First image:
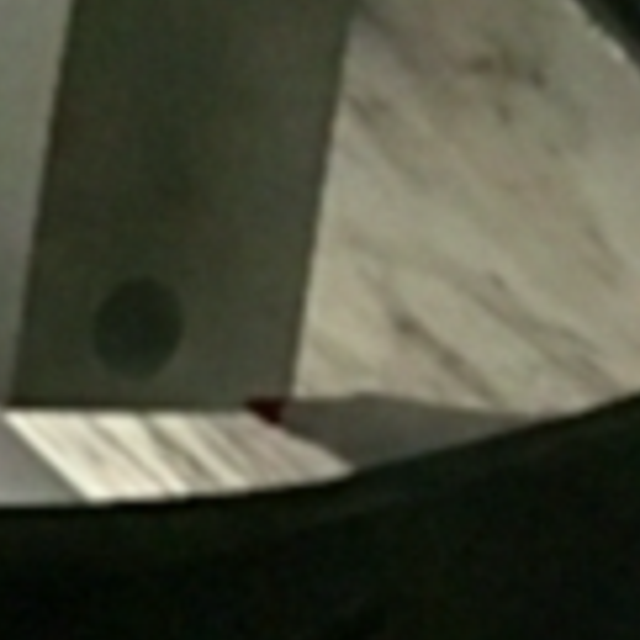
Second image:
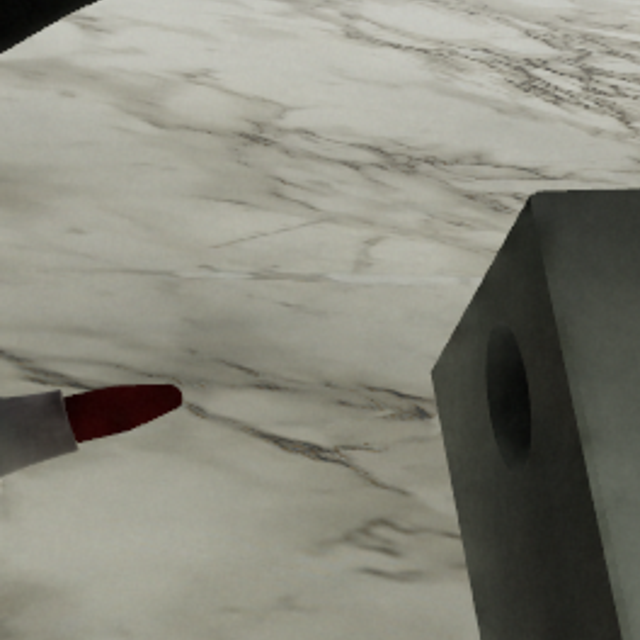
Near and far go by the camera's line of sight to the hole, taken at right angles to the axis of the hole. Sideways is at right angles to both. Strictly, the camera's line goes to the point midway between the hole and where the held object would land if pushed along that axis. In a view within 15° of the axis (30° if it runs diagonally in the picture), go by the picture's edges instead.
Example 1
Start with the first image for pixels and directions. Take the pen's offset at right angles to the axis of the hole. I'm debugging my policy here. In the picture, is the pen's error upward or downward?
Downward
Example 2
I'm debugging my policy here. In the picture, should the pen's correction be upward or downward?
Upward
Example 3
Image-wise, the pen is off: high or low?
Low
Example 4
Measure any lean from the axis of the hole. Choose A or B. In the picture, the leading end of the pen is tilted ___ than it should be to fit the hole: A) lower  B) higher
A
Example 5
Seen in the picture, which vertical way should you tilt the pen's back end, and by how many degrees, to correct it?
Down, 9°
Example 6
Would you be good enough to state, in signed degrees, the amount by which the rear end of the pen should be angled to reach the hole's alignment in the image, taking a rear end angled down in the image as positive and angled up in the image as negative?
+9°
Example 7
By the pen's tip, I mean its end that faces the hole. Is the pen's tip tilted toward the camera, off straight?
Yes.
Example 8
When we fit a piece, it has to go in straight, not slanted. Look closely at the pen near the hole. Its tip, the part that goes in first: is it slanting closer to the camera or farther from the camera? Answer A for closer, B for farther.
A
